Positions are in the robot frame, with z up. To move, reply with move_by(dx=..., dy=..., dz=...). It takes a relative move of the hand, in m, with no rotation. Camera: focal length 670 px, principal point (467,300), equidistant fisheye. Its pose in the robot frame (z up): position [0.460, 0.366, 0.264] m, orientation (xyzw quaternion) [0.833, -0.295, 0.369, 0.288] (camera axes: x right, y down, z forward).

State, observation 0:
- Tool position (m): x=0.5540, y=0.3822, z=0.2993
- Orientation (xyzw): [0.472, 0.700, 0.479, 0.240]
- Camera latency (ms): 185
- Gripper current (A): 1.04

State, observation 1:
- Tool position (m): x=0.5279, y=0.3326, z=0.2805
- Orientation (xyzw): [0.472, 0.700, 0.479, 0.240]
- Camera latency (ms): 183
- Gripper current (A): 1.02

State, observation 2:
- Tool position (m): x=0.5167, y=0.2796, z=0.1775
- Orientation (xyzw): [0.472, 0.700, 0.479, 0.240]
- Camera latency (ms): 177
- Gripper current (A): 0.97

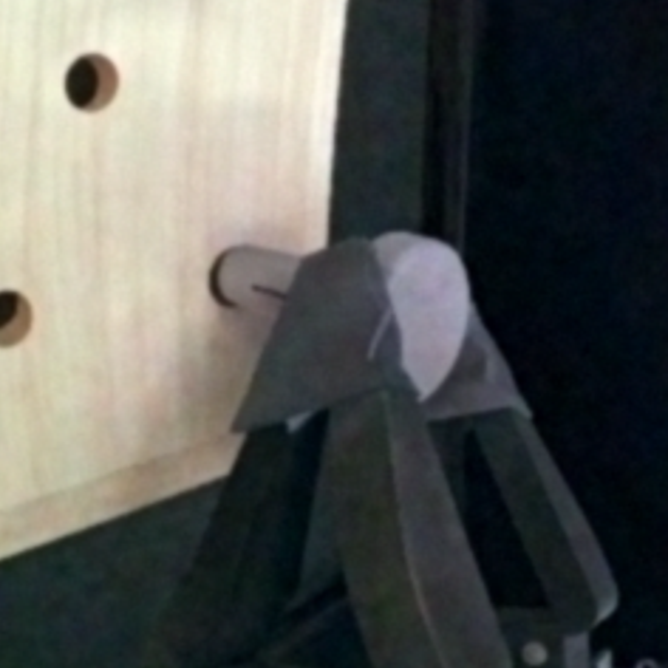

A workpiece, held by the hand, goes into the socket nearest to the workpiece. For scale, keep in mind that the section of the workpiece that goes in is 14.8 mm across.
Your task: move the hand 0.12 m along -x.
move_by(dx=-0.1200, dy=0.0000, dz=0.0000)
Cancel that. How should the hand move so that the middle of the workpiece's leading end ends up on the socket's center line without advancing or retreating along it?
move_by(dx=-0.0005, dy=-0.0022, dz=0.0000)
